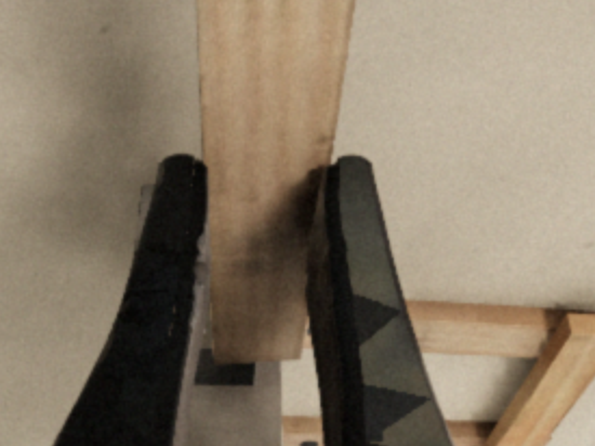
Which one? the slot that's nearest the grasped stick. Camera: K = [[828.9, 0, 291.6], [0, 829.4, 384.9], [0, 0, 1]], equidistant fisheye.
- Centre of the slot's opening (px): [210, 366]
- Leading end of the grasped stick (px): [256, 347]
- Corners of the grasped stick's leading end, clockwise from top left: [211, 334], [297, 328], [301, 360], [214, 366]
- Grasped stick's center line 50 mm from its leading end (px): [263, 198]
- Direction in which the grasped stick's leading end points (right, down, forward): [-0.06, 0.41, 0.91]
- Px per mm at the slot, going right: 4.9
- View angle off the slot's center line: 31°
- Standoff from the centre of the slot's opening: 0.34 cm
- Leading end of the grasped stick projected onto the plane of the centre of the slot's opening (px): [255, 356]
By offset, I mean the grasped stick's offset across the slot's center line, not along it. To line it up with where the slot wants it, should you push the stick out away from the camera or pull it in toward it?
Pull in
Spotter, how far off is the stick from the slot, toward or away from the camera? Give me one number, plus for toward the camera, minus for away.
-3.0 mm
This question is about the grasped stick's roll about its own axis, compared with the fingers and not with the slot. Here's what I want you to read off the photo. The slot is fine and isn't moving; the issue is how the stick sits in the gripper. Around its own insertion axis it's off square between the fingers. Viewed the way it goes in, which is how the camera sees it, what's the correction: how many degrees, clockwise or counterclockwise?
6 degrees clockwise
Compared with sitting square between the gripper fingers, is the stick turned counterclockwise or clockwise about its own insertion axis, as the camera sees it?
Counterclockwise
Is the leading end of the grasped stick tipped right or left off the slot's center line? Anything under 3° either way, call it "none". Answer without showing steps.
none
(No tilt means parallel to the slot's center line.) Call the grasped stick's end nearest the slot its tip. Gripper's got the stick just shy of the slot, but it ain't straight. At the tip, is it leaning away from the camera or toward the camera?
Away
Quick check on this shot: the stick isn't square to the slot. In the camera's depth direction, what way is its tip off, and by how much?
Away from the camera, 6°
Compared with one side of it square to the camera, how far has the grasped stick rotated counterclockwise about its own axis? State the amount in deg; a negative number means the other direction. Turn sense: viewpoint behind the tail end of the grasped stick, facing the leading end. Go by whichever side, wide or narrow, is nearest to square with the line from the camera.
7
